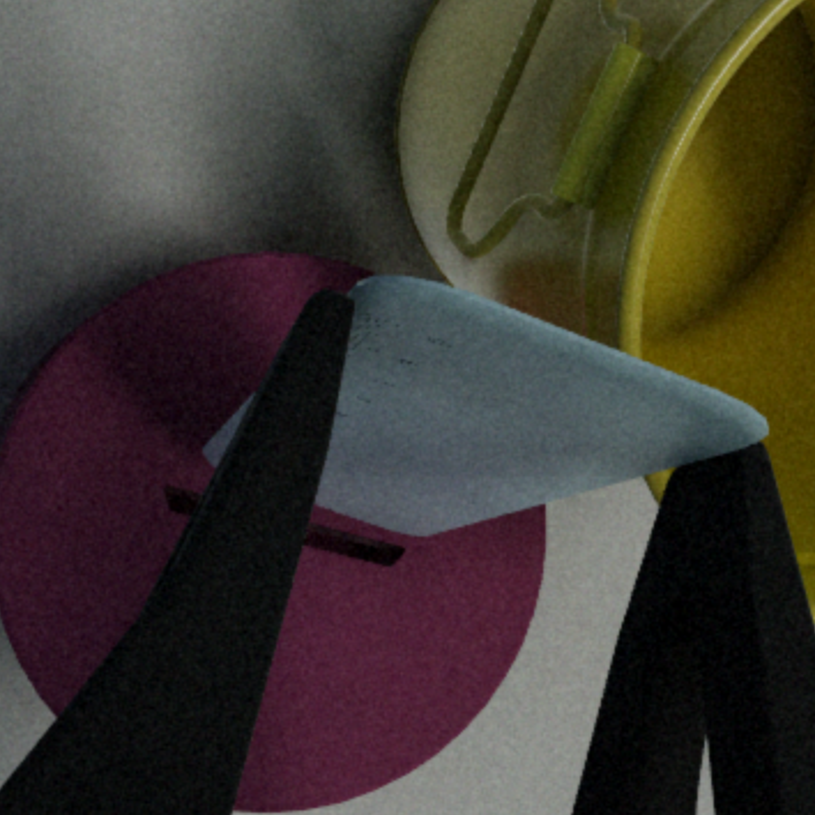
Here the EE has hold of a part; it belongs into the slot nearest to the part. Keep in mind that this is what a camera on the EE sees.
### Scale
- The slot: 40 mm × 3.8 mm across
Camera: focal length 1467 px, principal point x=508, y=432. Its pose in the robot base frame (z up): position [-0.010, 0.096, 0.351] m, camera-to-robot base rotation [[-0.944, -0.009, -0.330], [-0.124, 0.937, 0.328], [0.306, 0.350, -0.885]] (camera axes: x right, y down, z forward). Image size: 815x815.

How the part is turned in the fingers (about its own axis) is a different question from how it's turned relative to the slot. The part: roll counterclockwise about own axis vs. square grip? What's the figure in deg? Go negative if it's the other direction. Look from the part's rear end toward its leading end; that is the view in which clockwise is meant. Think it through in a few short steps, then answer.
Across its leading end, its midline runs from x=218, y=467 to x=401, y=530
Square in the fingers, that would run from x=217, y=469 to x=402, y=527
So it's rolled about 2° clockwise
Final answer: -2
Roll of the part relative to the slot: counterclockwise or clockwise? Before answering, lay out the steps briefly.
Across its leading end, its midline runs from x=218, y=467 to x=401, y=530
Matched to the slot, that would run from x=216, y=473 to x=403, y=523
So it's rolled about 4° clockwise
Final answer: clockwise
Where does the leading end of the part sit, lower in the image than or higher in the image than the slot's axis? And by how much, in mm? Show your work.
Leading end at x=311, y=499, slot at x=285, y=528
Gap along the axis ≈ 6.6 mm
Pushed straight in, it lands at x=303, y=500
Its miss has a component of 27.8 px up in the image
Scale that way ≈ 6.24 px/mm
Offset = 27.8 / 6.24 = 4.5 mm
Final answer: higher, 4.5 mm
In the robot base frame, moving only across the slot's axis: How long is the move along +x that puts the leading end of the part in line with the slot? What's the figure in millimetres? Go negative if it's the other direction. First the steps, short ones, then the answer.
Move right ≈ -2.8 mm, along [-1.00, 0.01, 0.01]
Move down in the image ≈ 4.5 mm, along [0.02, 0.91, 0.42]
x: -2.8 × -1.0 + 4.5 × 0.02 = 2.9 mm
Final answer: 2.9
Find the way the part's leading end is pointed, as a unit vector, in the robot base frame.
[-0.01, 0.48, -0.88]
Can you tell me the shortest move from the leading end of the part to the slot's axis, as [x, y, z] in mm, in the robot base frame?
[2.9, 4.0, 1.8]
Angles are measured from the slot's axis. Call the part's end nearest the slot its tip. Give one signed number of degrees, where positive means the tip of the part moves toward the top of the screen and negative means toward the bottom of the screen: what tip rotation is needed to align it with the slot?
4
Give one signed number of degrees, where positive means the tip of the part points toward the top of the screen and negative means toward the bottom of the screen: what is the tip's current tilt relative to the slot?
-4
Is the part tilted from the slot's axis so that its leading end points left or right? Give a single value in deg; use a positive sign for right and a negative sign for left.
1
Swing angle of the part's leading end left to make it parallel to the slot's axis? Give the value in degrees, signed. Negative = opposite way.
1
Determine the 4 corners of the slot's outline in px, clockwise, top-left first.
x=165, y=484, x=404, y=547, x=398, y=569, x=159, y=507
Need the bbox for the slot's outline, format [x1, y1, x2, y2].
[159, 484, 404, 569]
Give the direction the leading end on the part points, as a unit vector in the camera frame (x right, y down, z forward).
[-0.32, 0.14, 0.94]
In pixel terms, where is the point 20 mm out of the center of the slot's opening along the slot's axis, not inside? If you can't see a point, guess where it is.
x=310, y=526
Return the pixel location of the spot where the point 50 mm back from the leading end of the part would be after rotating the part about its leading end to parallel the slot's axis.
x=393, y=487
